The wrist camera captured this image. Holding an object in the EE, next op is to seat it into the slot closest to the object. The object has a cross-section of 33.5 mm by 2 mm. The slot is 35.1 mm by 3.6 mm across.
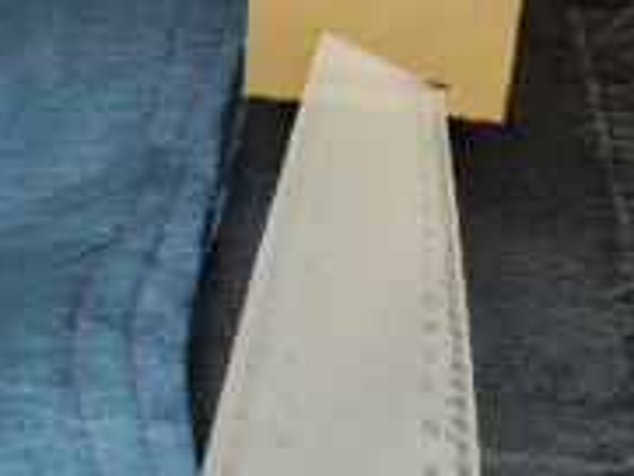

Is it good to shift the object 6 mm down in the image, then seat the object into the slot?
Not yet. Swing the object's back end 5° up in the image, pivoting on its leading end. Twist it 23° counterclockwise, as seen from its back end. Then make that move, and slide it straight in.
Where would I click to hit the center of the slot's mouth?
(379, 81)
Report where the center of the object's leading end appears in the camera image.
(382, 63)
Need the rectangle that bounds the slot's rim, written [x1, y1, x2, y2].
[310, 69, 449, 92]
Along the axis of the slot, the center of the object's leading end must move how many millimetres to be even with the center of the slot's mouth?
Can't tell exactly from nearly end-on: roughly 0 to 23 mm. A look from the side would help.
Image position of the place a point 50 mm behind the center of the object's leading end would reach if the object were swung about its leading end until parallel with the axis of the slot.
(387, 93)
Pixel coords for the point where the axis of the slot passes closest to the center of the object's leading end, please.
(380, 85)
